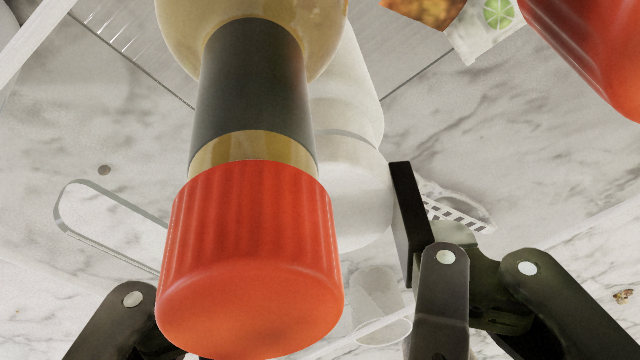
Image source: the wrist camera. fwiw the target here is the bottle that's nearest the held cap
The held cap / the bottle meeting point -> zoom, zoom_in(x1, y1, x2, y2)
zoom_in(250, 80, 440, 270)
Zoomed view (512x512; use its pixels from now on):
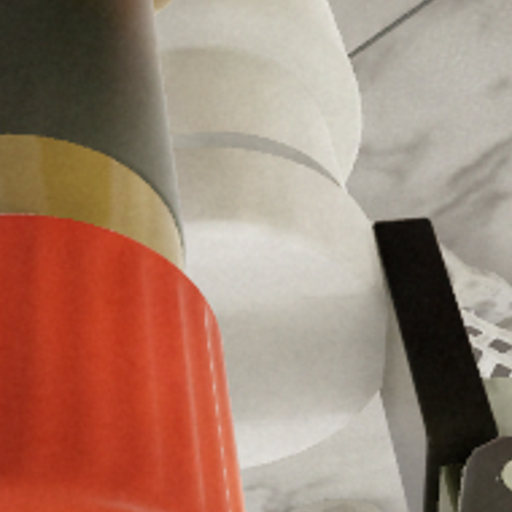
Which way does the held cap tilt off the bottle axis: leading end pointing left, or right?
right
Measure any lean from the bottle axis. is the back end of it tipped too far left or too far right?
left
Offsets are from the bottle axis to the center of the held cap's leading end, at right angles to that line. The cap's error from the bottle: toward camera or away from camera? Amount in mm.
Away from camera, 1.7 mm.
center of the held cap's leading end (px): (198, 283)
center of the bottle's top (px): (201, 257)
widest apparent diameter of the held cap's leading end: 365 px
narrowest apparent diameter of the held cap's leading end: 253 px
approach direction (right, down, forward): [-0.11, -0.69, 0.72]
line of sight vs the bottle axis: 43.8 degrees
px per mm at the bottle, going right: 7.7
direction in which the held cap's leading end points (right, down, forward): [-0.05, -0.71, 0.70]
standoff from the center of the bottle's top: 3.0 mm
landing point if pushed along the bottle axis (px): (196, 267)
